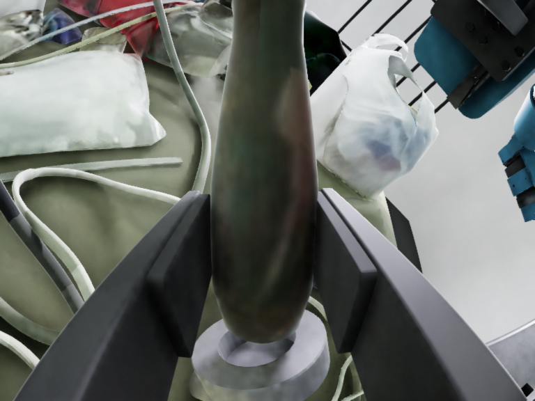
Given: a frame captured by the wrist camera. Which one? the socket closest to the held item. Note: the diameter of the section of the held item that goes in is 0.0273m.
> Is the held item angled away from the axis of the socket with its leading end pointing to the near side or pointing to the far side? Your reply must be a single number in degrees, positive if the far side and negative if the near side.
6

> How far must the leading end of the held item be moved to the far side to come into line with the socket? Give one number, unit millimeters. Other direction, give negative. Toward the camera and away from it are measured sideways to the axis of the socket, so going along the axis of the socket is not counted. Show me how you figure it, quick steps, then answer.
Leading end at (261, 333), socket at (256, 339)
Gap along the axis ≈ 2.5 mm
Pushed straight in, it lands at (263, 339)
Its miss has a component of 1.4 px to the near side
Scale that way ≈ 1.56 px/mm
Offset = 1.4 / 1.56 = 0.9 mm
So: 0.9

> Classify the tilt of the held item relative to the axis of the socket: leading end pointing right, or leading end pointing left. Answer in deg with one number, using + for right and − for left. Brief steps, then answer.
Leading end at (261, 333)
50 mm back along its center line: (264, 195)
If it were straight, that would be at (224, 198)
The difference has a component of 37.7 px right
At about 3.33 px/mm, that's 37.7 / 3.33 = 11.3 mm
Its tail end leans asin(11.3 / 50) = 13° that way, so its leading end points left
So: -13
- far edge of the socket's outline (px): (250, 320)
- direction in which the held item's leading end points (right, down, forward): [-0.03, 0.99, 0.14]
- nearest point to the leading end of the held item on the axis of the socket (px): (254, 334)
